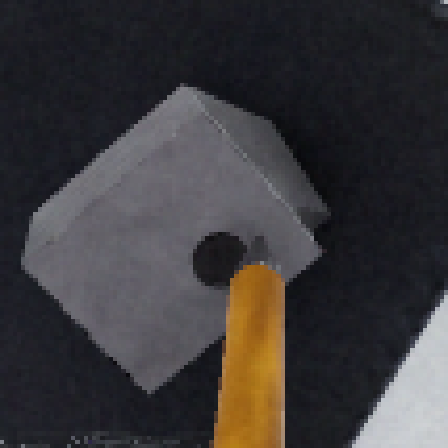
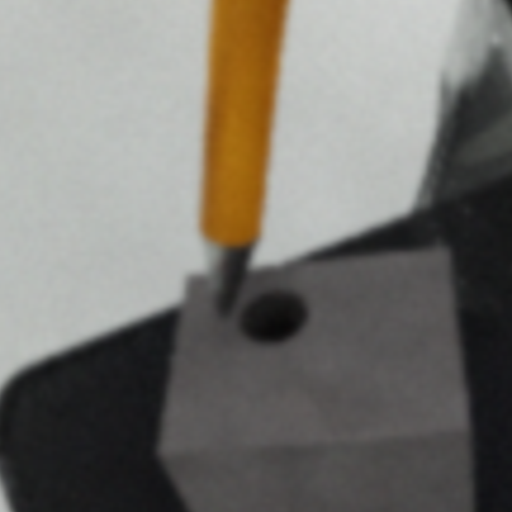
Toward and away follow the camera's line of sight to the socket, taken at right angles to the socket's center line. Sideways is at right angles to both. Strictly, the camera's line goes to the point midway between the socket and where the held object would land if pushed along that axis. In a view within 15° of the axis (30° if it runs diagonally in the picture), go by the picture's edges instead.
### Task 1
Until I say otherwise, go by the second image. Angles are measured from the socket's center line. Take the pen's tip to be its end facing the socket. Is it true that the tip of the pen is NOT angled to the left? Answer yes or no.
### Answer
no

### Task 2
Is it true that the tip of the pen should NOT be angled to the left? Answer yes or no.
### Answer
yes

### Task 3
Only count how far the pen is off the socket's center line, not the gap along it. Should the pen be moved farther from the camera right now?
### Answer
No

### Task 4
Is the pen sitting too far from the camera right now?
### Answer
Yes

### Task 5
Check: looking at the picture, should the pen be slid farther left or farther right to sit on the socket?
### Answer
Farther right

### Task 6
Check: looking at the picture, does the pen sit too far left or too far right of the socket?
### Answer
Too far left

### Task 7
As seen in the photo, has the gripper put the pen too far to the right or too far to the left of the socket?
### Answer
It has put it too far to the left.
